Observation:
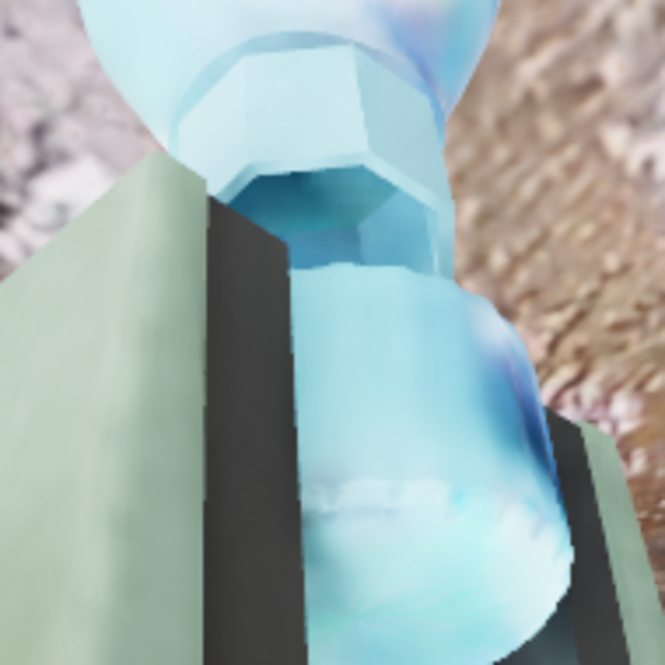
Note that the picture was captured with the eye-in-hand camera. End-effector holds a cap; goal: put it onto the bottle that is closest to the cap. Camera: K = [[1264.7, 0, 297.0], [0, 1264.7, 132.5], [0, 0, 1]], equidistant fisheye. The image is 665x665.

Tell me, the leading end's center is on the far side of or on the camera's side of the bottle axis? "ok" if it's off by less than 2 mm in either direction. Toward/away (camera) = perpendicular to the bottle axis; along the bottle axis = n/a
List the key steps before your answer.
Leading end at (333, 400), bottle at (319, 261)
Gap along the axis ≈ 18.7 mm
Pushed straight on, it lands at (317, 239)
Its miss has a component of 22.5 px towards the camera
Scale that way ≈ 7.97 px/mm
Offset = 22.5 / 7.97 = 2.8 mm
So: Camera's side
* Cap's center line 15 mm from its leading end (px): (350, 562)
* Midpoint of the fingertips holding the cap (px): (321, 400)
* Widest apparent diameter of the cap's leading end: 402 px
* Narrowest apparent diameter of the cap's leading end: 247 px
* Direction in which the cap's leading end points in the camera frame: [-0.06, -0.64, 0.77]
